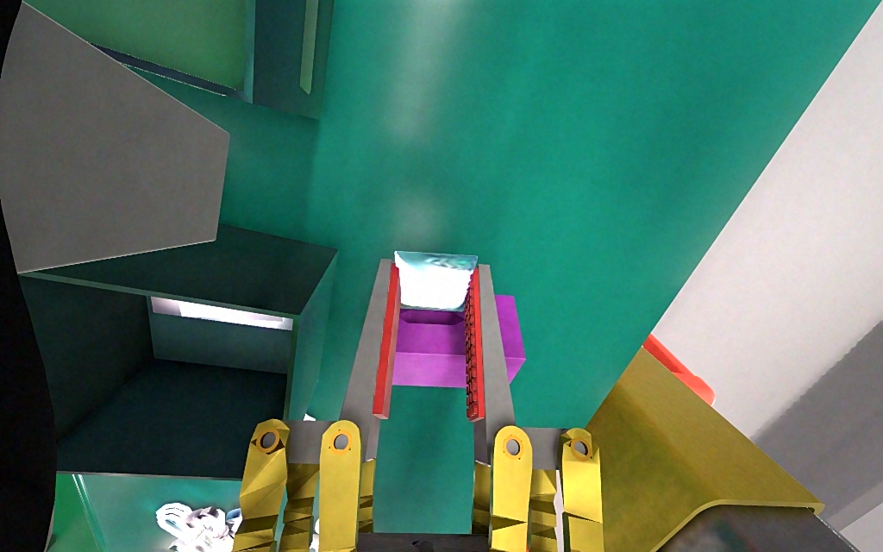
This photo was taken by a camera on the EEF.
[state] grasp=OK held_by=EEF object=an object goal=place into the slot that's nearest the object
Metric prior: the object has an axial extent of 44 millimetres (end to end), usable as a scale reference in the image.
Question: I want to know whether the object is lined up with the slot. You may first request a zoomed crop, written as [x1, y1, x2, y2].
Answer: [380, 200, 530, 350]
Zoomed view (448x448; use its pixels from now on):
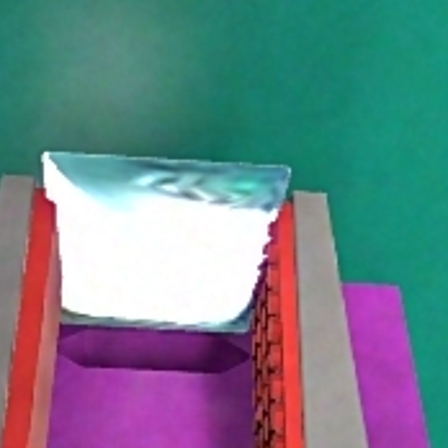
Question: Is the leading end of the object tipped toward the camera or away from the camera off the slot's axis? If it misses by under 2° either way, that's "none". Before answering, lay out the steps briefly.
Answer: If it were straight, the object would be seen about 35° from end-on
It's seen about 29° from end-on
Its rear end leans 35 - 29 = 6° toward the camera, so its leading end points away from the camera
Answer: away
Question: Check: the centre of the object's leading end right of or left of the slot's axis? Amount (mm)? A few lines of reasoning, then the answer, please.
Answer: Leading end at (153, 326), slot at (151, 351)
Gap along the axis ≈ 1.6 mm
Pushed straight in, it lands at (153, 331)
Its miss has a component of 0.1 px right
Scale that way ≈ 5.88 px/mm
Offset = 0.1 / 5.88 = 0.0 mm
Answer: 0.0 mm
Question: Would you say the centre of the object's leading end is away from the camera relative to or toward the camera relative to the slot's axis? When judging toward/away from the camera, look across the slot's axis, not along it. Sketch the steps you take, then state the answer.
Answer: Leading end at (153, 326), slot at (151, 351)
Gap along the axis ≈ 1.6 mm
Pushed straight in, it lands at (153, 331)
Its miss has a component of 19.5 px away from the camera
Scale that way ≈ 4.94 px/mm
Offset = 19.5 / 4.94 = 3.9 mm
Answer: away
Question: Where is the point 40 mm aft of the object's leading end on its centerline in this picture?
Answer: (166, 180)
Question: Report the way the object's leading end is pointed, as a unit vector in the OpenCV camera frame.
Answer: [-0.07, 0.58, 0.81]
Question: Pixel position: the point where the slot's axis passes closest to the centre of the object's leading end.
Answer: (152, 346)
